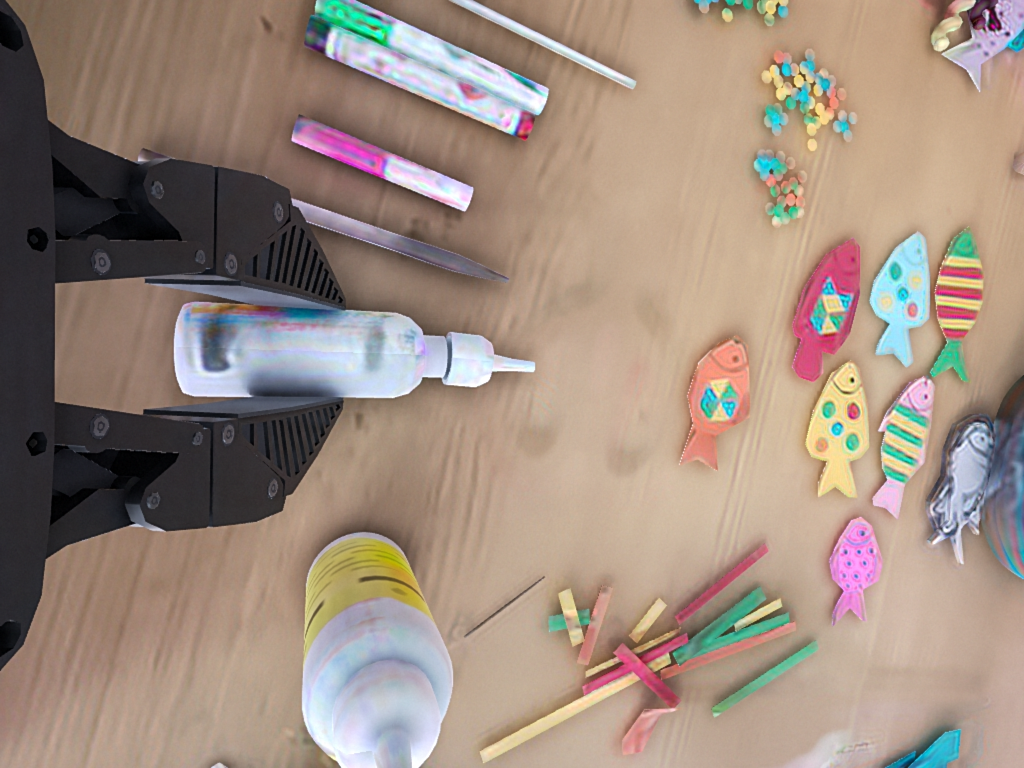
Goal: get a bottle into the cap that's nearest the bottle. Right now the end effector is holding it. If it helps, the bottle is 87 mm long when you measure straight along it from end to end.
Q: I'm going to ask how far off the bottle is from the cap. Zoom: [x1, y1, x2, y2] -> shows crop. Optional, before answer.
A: [300, 260, 480, 440]
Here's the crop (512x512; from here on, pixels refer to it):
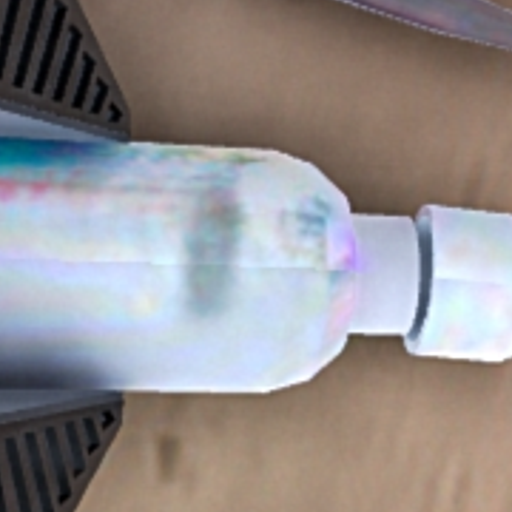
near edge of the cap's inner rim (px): x=432, y=280
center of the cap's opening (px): x=418, y=279
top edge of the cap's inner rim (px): x=424, y=215
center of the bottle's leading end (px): x=405, y=275
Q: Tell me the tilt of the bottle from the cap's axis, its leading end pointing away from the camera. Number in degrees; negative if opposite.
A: 1
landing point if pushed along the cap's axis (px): x=418, y=276
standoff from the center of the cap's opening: 1.7 mm
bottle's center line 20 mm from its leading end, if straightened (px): x=252, y=259
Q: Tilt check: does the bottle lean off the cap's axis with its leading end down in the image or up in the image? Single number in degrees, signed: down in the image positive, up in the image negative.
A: -4
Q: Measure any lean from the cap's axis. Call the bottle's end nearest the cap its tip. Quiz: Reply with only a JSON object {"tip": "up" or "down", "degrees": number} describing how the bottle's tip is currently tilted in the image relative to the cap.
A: {"tip": "up", "degrees": 4}
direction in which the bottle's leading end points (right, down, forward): [0.94, 0.01, 0.34]
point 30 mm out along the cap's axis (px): x=186, y=255
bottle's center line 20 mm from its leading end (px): x=252, y=270
